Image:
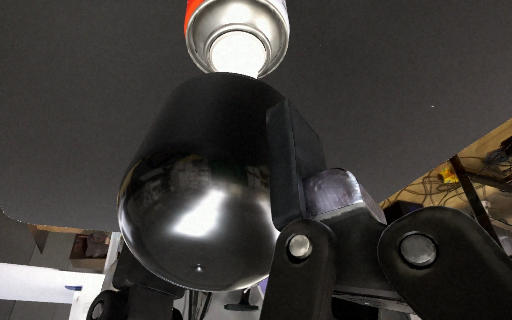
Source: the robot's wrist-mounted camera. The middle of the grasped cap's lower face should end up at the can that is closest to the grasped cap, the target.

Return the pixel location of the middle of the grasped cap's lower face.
(230, 139)

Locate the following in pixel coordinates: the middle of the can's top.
(238, 76)

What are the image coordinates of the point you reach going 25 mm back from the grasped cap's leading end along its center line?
(218, 187)

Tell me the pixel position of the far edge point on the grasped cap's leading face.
(228, 189)

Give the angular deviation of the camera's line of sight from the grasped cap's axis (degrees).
38

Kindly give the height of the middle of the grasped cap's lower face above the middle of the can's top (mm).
40

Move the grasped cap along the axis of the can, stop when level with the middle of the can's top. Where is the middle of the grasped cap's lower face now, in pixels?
(230, 67)

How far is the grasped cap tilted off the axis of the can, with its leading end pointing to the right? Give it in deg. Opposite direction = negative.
8

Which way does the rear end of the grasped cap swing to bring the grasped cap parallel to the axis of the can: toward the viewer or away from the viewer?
Away

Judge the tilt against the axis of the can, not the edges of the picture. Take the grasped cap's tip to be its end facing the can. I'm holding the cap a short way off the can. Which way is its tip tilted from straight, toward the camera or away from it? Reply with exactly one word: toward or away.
away

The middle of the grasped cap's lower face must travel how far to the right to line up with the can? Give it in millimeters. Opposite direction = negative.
3

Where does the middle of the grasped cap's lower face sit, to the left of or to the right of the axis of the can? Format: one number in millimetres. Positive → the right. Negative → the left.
-3

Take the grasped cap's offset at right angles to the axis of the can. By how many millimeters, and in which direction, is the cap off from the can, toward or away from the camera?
5 mm toward the camera

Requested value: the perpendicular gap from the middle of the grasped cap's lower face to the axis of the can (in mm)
6
